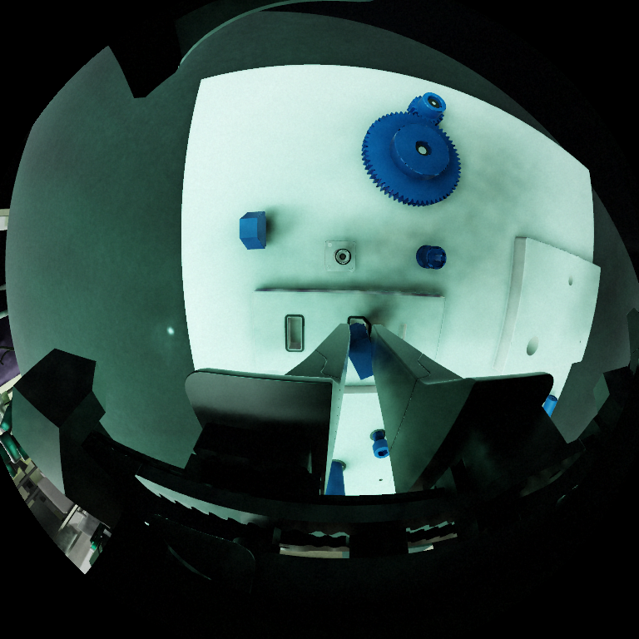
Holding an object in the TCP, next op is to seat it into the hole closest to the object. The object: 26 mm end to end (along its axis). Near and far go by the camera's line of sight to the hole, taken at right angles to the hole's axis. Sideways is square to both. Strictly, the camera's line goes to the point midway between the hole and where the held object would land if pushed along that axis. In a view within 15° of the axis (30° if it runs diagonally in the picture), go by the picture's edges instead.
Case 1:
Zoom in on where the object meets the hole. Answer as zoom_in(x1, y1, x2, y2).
zoom_in(310, 270, 410, 370)
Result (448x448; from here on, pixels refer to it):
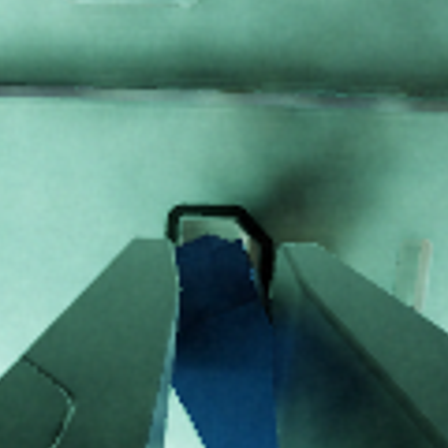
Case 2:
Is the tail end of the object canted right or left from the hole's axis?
Left
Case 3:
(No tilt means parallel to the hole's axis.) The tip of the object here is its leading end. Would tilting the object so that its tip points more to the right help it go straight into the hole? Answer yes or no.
no
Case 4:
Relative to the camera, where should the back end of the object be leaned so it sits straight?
Toward the camera
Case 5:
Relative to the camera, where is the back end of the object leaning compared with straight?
Away from the camera
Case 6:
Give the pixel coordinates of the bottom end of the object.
x=220, y=293
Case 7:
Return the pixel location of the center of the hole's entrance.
x=216, y=288
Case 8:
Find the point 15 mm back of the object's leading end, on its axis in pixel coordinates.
x=232, y=349
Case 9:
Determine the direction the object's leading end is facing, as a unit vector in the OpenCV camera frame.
[0.06, -0.37, 0.93]
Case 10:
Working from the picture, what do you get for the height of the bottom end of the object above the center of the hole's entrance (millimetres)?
2.9 mm
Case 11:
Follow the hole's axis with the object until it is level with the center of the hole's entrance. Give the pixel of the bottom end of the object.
x=216, y=285
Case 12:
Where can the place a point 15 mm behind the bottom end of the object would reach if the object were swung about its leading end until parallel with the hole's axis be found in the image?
x=241, y=338
